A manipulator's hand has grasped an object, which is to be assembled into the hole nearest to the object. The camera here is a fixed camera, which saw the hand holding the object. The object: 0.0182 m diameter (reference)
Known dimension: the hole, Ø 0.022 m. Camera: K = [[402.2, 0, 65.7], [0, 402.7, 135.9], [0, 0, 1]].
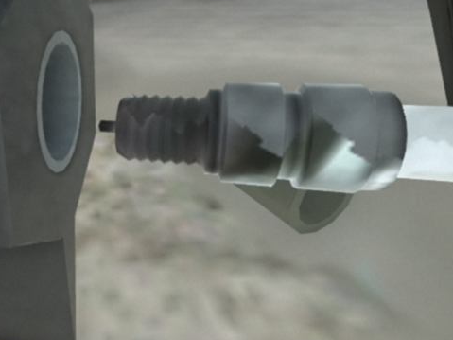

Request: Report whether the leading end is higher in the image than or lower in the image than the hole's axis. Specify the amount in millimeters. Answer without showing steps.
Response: lower, 4 mm
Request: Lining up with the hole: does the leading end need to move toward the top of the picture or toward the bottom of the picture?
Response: up
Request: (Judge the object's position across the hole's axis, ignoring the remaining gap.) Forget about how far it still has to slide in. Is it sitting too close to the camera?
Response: No
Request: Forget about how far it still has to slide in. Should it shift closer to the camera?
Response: Yes
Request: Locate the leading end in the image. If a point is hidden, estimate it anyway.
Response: (98, 125)
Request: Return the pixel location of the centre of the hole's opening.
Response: (62, 102)
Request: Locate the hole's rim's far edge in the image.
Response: (79, 104)
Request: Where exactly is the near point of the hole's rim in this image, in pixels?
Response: (41, 99)
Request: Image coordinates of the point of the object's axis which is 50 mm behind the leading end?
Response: (391, 141)
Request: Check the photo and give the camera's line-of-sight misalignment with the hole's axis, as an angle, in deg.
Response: 72 deg
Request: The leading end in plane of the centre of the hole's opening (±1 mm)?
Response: no
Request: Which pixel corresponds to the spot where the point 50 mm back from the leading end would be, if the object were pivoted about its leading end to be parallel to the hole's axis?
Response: (391, 140)
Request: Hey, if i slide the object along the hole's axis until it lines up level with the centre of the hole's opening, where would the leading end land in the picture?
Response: (74, 124)
